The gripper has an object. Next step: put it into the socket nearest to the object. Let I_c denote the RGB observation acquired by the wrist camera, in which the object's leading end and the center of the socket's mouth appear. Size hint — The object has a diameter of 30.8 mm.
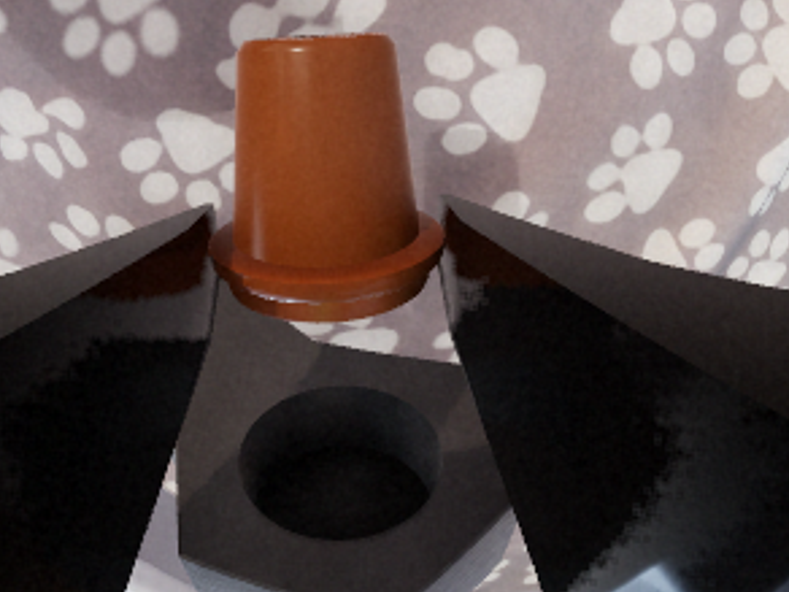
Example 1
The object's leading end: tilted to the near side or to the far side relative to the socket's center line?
near side

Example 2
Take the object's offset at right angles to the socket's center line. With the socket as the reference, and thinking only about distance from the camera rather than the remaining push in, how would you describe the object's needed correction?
Closer to the camera

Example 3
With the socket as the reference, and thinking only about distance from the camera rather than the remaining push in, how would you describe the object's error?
Further from the camera than the target
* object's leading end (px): [328, 280]
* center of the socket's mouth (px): [340, 456]
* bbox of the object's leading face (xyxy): [228, 245, 429, 326]
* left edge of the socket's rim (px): [238, 457]
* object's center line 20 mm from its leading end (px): [320, 134]

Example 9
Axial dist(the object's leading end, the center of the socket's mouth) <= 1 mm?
no
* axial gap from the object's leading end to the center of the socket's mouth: 34.4 mm
